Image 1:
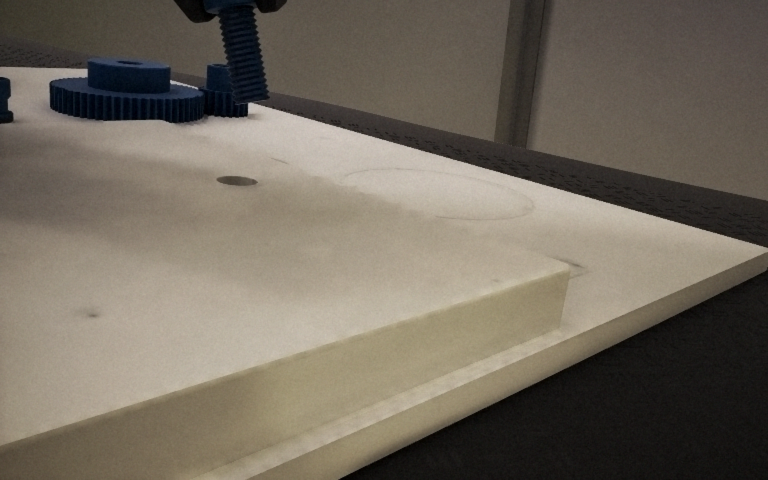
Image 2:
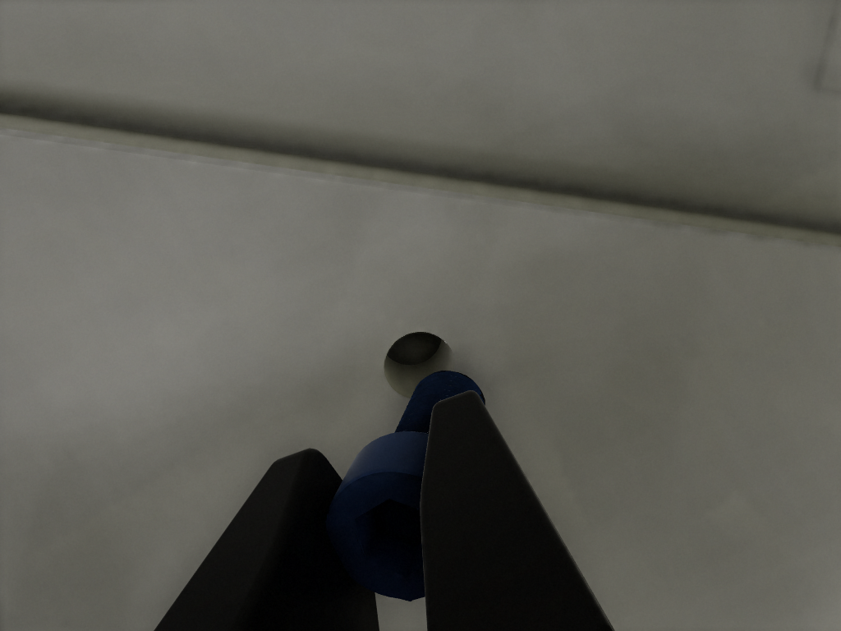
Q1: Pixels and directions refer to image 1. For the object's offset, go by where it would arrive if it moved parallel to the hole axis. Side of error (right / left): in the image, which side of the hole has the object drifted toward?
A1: Right
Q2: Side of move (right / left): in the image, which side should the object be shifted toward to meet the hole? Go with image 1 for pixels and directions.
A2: Left
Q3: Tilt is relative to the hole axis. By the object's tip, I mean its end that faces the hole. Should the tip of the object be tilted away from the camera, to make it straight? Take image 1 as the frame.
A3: Yes
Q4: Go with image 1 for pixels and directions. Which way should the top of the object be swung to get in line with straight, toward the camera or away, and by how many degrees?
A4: Toward the camera, 9.2°
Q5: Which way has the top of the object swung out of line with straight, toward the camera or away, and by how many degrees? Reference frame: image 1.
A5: Away from the camera, 9.2°
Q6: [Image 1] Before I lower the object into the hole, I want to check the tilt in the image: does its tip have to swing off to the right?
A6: No
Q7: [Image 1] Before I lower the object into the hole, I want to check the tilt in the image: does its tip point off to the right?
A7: Yes
